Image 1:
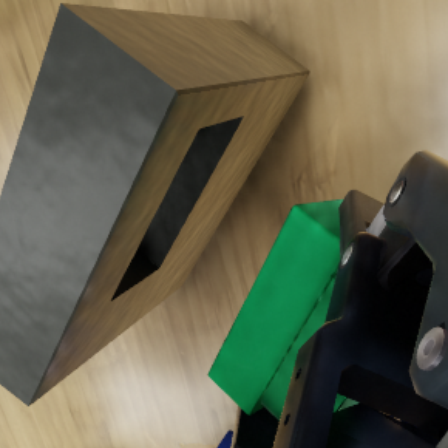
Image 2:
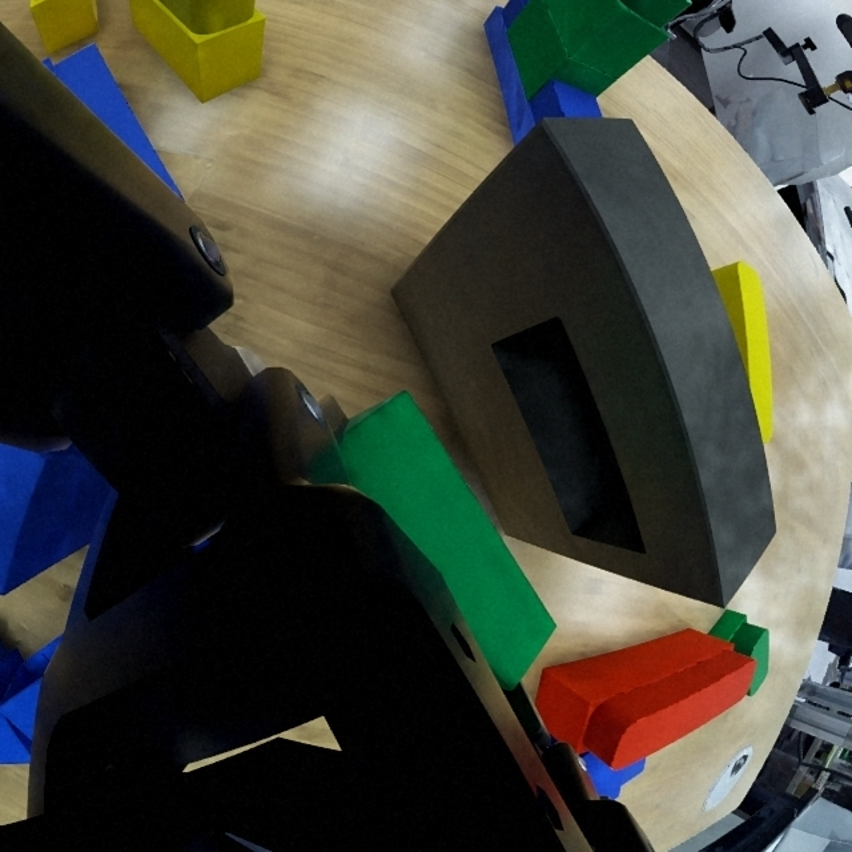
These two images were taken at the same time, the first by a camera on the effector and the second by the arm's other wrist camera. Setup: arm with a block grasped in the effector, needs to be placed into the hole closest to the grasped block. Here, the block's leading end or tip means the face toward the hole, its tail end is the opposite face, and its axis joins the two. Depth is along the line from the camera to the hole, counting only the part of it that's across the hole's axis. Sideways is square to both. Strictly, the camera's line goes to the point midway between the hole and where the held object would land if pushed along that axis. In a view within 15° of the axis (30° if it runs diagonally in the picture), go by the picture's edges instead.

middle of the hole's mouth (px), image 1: (175, 211)
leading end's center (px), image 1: (276, 289)
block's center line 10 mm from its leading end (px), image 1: (299, 309)
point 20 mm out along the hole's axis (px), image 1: (226, 250)
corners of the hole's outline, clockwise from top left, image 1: (198, 129), (244, 115), (159, 268), (109, 302)
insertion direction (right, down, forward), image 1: [-0.79, -0.61, 0.03]
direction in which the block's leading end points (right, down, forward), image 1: [-0.69, -0.62, 0.36]
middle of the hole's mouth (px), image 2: (569, 445)
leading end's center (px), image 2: (446, 527)
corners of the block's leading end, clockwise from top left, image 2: (337, 424), (407, 388), (558, 627), (469, 612)
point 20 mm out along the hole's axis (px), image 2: (511, 484)
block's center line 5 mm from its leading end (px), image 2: (432, 542)
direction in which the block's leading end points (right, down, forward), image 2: [0.63, -0.52, 0.58]
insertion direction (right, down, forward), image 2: [0.84, -0.45, 0.32]
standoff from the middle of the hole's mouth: 39 mm
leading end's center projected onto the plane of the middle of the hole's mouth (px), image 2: (570, 445)
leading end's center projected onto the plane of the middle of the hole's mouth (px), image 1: (174, 211)
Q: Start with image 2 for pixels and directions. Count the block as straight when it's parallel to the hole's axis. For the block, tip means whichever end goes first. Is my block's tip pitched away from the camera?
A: Yes.
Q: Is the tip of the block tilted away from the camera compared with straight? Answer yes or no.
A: yes
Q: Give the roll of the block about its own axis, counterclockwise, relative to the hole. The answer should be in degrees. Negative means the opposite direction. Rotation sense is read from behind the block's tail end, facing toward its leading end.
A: 1
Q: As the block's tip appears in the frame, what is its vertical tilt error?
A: Tip tilted up
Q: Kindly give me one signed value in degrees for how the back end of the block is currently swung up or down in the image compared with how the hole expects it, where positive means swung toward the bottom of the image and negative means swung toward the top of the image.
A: +13°
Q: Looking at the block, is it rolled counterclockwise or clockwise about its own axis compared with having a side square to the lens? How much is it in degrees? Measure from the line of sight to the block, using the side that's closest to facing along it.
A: clockwise, 26°
